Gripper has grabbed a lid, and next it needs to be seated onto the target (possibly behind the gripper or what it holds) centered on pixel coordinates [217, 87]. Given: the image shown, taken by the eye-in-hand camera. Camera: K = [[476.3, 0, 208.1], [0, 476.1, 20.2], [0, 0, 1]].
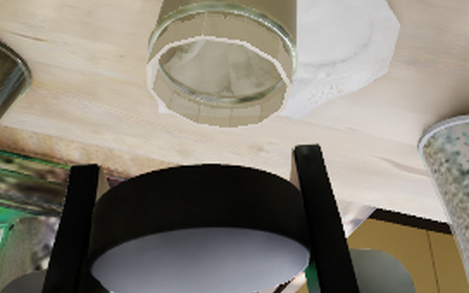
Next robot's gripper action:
Swing the lid's rear end 11° to the left, pivoting on its leading end. Then push it straight on.
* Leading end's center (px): (199, 212)
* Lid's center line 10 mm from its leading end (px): (200, 255)
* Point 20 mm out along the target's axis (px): (208, 144)
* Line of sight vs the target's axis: 52°
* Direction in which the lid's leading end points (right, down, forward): [-0.05, -0.71, 0.71]
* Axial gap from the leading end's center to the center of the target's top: 39.3 mm
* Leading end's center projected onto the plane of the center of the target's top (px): (218, 87)
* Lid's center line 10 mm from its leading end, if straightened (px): (192, 254)
